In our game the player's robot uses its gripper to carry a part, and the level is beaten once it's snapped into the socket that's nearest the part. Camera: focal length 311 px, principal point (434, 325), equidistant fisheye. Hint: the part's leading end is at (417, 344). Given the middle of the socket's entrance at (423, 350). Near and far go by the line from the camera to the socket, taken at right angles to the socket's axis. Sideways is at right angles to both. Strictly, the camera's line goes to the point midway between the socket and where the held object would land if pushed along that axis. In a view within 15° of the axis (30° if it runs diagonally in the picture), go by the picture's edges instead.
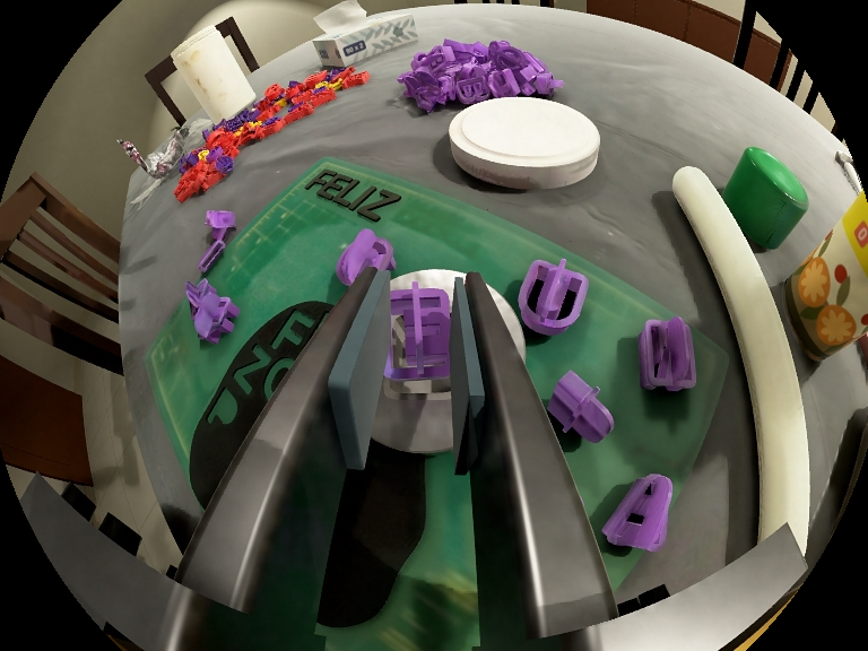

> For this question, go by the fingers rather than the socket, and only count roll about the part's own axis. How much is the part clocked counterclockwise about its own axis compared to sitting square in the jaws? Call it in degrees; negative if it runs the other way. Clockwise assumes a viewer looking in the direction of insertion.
7
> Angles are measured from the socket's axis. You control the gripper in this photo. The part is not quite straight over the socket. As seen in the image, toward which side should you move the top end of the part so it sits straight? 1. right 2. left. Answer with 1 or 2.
2
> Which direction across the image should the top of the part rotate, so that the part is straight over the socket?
Left
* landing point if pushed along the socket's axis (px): (423, 352)
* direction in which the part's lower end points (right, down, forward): [-0.05, 0.39, 0.92]
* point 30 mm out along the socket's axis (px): (398, 309)
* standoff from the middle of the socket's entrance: 8.0 mm
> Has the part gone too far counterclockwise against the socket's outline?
Yes
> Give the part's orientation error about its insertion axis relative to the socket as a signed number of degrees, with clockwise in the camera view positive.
-6°
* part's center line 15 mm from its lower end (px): (417, 326)
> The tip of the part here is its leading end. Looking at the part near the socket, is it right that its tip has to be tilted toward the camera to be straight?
Yes
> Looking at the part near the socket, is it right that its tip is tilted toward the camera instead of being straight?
No
